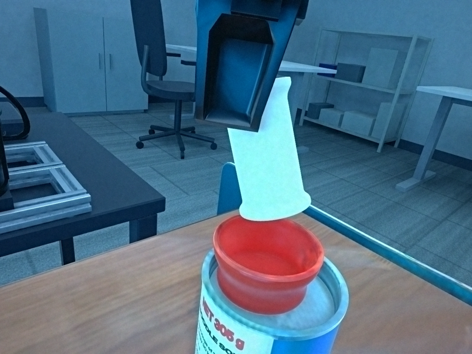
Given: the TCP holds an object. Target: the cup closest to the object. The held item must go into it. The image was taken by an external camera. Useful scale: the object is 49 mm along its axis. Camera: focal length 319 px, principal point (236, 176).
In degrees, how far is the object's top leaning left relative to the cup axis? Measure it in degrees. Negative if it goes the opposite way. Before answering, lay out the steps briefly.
Lower end at (275, 207)
30 mm back along its center line: (261, 135)
If it were straight, that would be at (288, 137)
The difference has a component of 27.9 px left
At about 2.64 px/mm, that's 27.9 / 2.64 = 10.6 mm
Its top leans asin(10.6 / 30) = 21° that way, so its lower end points right
So: +21

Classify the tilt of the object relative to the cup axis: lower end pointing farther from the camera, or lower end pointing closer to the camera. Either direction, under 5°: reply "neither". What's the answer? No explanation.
closer
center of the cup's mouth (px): (268, 240)
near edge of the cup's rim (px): (262, 272)
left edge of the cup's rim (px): (220, 229)
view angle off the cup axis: 56°
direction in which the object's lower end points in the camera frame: [0.21, 0.96, 0.21]
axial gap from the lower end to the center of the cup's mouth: 16.3 mm
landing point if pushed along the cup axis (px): (268, 240)
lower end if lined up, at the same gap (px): (275, 207)
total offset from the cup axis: 0.1 mm
